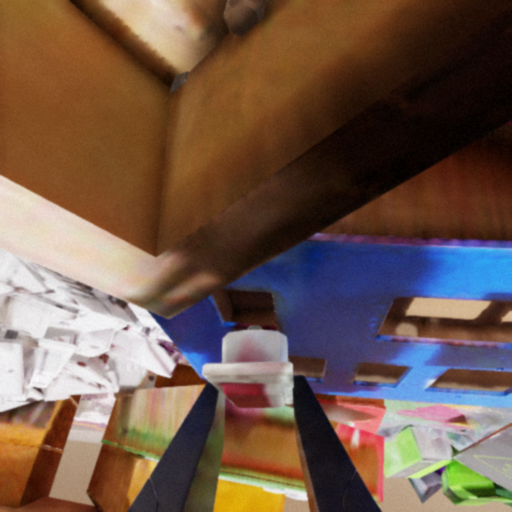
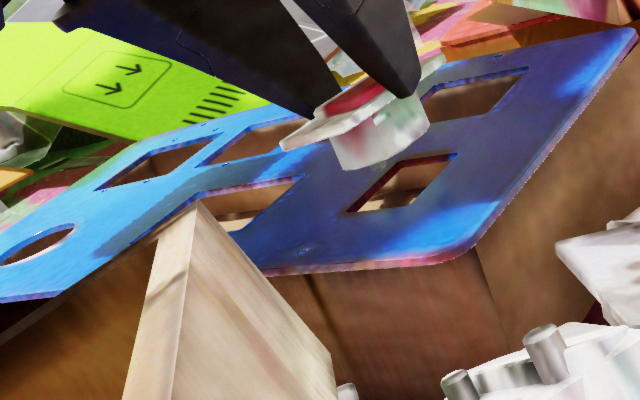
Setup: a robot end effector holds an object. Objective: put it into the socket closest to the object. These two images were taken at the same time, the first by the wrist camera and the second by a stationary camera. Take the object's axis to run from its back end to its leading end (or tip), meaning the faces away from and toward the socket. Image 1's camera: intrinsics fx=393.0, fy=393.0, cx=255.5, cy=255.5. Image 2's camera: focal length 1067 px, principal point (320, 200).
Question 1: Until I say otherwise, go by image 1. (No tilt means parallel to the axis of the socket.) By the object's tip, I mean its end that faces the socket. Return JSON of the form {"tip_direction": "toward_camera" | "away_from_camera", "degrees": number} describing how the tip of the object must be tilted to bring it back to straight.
{"tip_direction": "away_from_camera", "degrees": 2}

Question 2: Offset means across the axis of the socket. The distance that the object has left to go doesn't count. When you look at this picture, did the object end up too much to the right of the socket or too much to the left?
right

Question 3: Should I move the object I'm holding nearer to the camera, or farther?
I should move it nearer.

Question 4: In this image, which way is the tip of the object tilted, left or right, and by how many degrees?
Left, 7 degrees

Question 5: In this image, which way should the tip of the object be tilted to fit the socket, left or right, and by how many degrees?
Right, 7 degrees
